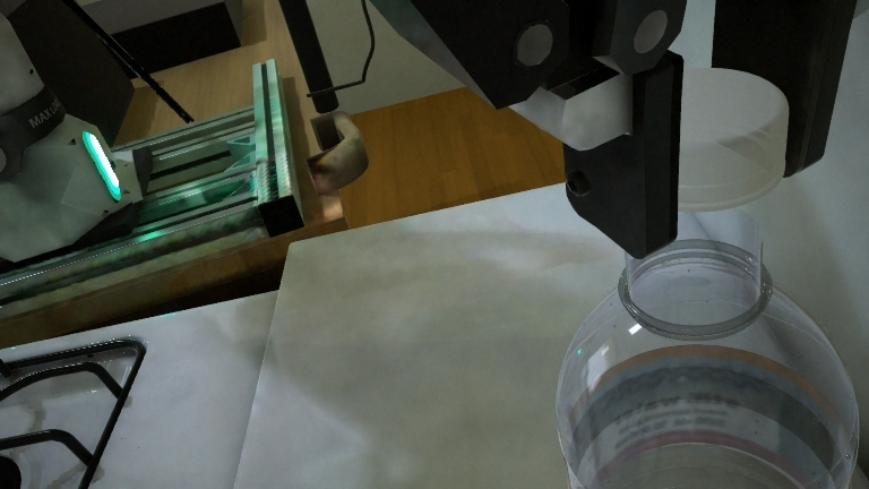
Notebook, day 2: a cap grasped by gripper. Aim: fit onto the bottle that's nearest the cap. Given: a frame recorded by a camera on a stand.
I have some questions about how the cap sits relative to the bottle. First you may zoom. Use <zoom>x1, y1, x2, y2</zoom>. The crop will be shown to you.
<zoom>390, 79, 800, 489</zoom>
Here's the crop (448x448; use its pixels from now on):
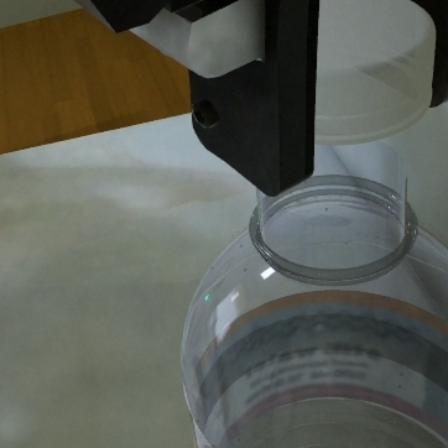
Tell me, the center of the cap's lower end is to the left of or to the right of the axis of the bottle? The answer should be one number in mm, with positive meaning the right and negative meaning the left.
1
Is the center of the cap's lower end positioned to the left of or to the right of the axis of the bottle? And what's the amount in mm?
right, 1 mm
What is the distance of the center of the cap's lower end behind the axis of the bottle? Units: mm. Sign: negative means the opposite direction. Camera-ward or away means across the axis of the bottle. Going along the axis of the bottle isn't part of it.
1
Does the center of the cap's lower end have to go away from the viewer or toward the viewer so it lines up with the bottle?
toward
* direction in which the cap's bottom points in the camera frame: [0.19, 0.78, 0.60]
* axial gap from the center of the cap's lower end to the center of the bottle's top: 25 mm
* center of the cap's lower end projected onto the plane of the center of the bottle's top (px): (337, 215)
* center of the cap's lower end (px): (334, 93)
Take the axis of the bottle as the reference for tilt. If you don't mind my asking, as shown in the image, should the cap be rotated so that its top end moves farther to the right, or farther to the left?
Its top end should move 3° farther to the left.
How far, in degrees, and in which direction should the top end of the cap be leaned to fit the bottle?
3° to the left
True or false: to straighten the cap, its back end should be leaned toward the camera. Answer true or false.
false
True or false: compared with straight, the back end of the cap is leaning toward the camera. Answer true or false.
true
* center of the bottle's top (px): (329, 219)
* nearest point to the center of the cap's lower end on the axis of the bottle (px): (325, 97)
